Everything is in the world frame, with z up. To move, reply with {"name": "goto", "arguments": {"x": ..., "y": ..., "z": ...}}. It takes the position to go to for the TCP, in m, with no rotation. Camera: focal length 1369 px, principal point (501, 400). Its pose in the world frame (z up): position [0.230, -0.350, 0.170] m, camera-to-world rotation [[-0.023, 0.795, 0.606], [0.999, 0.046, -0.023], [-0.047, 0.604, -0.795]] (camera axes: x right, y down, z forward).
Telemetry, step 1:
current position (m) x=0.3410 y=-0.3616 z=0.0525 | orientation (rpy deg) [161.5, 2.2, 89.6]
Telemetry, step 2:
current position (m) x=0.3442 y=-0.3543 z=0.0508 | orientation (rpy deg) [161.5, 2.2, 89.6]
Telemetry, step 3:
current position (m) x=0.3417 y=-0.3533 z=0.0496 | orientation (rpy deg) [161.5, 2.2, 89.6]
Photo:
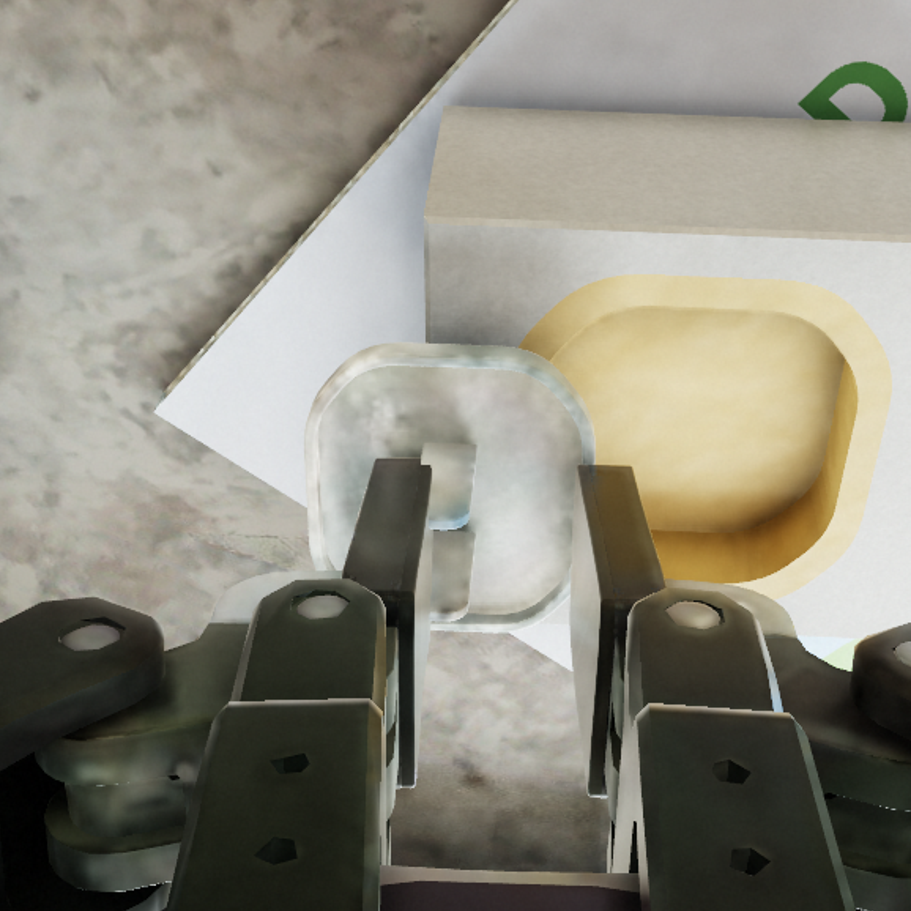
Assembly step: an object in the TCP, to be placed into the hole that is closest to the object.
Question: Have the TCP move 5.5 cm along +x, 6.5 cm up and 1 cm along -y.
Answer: {"name": "goto", "arguments": {"x": 0.3967, "y": -0.3633, "z": 0.1146}}
